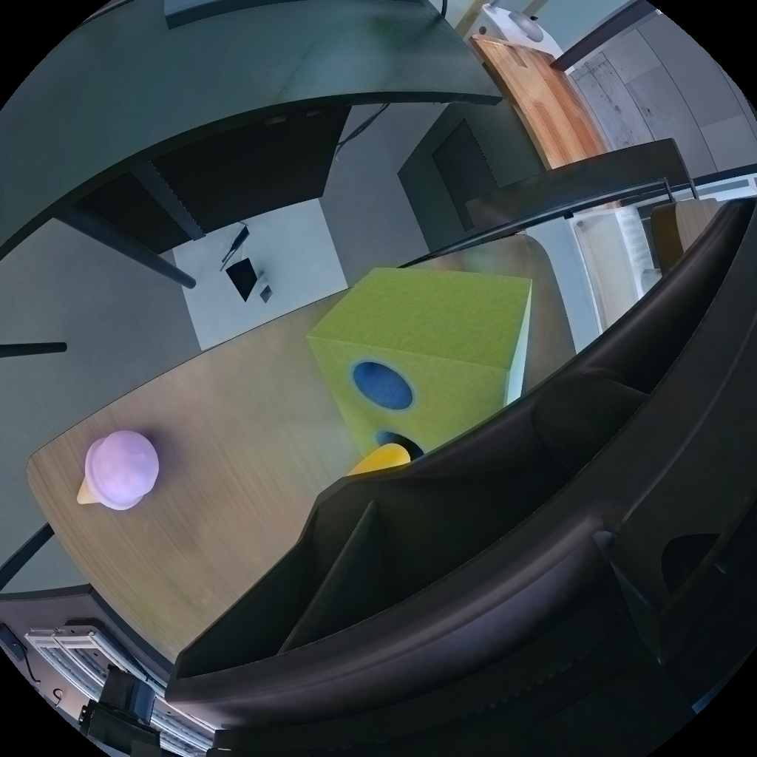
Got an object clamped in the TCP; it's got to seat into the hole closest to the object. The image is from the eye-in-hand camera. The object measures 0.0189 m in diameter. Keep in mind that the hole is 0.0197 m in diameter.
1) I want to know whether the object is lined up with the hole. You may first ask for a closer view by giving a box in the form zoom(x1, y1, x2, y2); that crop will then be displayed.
zoom(350, 410, 470, 530)
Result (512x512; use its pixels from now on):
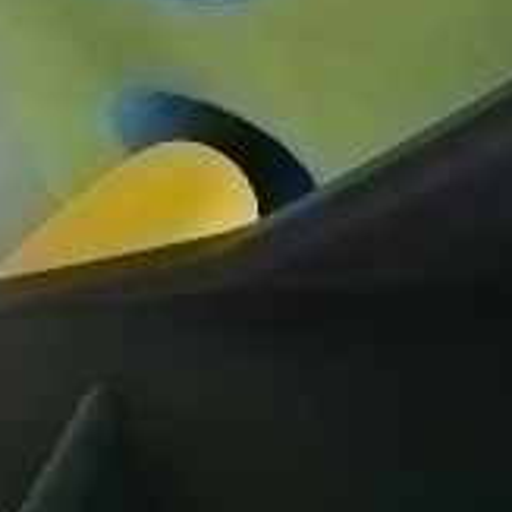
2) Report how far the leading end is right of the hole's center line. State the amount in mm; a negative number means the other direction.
0.2
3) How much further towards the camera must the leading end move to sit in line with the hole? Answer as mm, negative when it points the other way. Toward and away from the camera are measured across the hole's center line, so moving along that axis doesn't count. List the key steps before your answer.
Leading end at (220, 164), hole at (216, 164)
Gap along the axis ≈ 1.5 mm
Pushed straight in, it lands at (227, 150)
Its miss has a component of 18.0 px closer to the camera
Scale that way ≈ 5.09 px/mm
Offset = 18.0 / 5.09 = 3.5 mm
=> -3.5
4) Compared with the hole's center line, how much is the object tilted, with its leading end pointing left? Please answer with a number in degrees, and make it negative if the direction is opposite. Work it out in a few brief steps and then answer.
Leading end at (220, 164)
10 mm back along its center line: (155, 253)
If it were straight, that would be at (167, 260)
The difference has a component of 14.8 px left
At about 12.2 px/mm, that's 14.8 / 12.2 = 1.2 mm
Its rear end leans asin(1.2 / 10) = 7° that way, so its leading end points right
=> -7
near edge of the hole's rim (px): (241, 117)
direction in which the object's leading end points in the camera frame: [0.56, -0.63, 0.54]
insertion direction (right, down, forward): [0.46, -0.68, 0.57]
